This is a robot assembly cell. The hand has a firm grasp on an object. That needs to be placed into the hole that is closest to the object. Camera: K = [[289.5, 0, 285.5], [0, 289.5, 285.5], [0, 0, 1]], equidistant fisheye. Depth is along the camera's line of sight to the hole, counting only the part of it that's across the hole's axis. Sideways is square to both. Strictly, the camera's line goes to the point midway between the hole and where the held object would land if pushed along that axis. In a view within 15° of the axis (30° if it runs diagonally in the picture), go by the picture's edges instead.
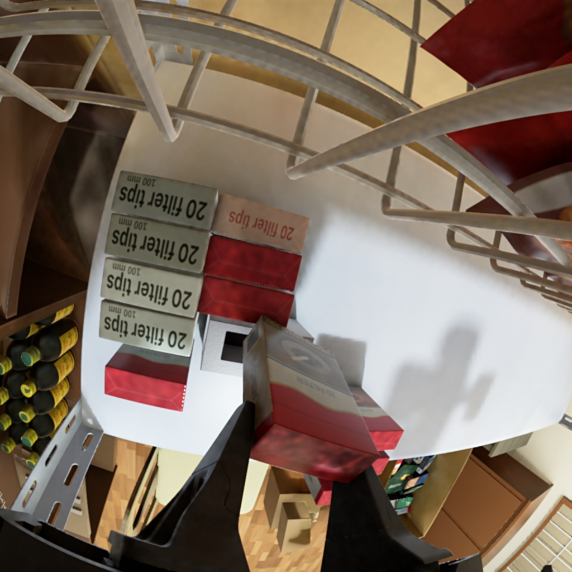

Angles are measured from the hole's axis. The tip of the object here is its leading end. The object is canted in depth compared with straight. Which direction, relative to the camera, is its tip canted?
Toward the camera
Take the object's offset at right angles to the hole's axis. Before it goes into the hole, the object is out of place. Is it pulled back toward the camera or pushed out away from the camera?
Pulled back
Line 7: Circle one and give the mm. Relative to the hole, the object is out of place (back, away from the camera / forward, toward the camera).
Forward, toward the camera, 7.8 mm
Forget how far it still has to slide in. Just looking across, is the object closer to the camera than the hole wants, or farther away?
closer
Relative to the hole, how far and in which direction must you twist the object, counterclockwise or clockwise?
Twist it 18.3° counterclockwise.
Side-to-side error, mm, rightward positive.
19.0 mm
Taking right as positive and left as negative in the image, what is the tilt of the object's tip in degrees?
10.1°
